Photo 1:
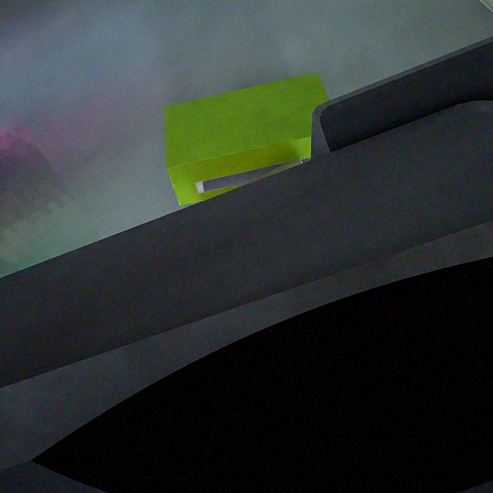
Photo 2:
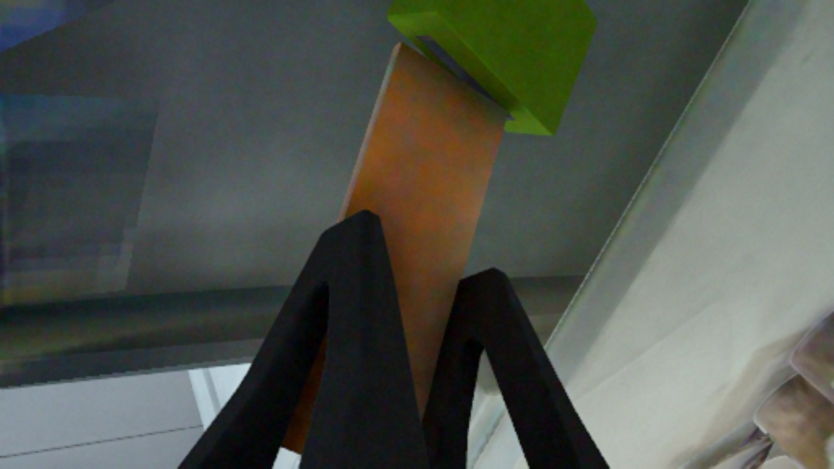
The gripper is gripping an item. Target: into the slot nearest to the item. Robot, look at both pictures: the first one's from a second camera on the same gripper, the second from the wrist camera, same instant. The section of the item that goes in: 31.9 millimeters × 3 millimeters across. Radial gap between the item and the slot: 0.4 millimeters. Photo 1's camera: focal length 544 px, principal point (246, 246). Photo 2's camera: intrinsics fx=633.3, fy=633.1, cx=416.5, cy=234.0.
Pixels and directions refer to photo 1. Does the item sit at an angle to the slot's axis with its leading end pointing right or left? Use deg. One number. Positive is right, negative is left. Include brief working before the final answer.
Leading end at (251, 184)
10 mm back along its center line: (255, 203)
If it were straight, that would be at (256, 207)
The difference has a component of 0.1 px left
At about 3.61 px/mm, that's 0.1 / 3.61 = 0.0 mm
Its rear end leans asin(0.0 / 10) = 0° that way
So: 0

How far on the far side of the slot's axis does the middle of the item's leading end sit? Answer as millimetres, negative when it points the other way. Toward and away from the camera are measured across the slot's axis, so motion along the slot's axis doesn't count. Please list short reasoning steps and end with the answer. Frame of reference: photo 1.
Photo 1: leading end at (251, 184), slot at (257, 174)
Photo 2: leading end at (454, 79), slot at (469, 81)
Let g be the gap along the axis, d the offset away from photo 1's camera, and s the offset to the right in photo 1
s ≈ -2.4 mm
In photo 1 it looks 2.5 mm out along the axis: 0.62 g + 0.79 d + 0.01 s = 2.5
In photo 2 it looks 0.8 mm out along the axis: 0.92 g + 0.27 d + 0.27 s = 0.8
Solving: g = 0.8 mm, d = 2.5 mm
So: 2.5

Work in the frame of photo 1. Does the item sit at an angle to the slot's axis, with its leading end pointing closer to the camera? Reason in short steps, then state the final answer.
If it were straight, the item would be seen about 39° from end-on
It's seen about 31° from end-on
Its rear end leans 39 - 31 = 8° closer to the camera, so its leading end points farther from the camera
So: No

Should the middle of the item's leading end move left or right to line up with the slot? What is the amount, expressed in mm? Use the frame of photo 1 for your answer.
2.4 mm right

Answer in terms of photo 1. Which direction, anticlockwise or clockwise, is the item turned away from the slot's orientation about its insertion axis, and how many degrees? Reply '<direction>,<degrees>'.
anticlockwise,16

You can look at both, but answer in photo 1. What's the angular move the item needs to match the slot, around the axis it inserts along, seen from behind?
16 degrees clockwise
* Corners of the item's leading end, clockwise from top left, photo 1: (201, 205), (298, 156), (303, 164), (206, 212)
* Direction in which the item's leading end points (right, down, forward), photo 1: [-0.09, -0.60, 0.79]
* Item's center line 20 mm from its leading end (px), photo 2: (430, 158)
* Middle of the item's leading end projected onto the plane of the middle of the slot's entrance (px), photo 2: (455, 76)
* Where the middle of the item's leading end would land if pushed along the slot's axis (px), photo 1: (251, 183)

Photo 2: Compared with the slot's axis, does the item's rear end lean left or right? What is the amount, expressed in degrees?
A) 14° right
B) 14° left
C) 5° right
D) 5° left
C

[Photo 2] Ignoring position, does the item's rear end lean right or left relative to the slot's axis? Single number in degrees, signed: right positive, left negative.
5
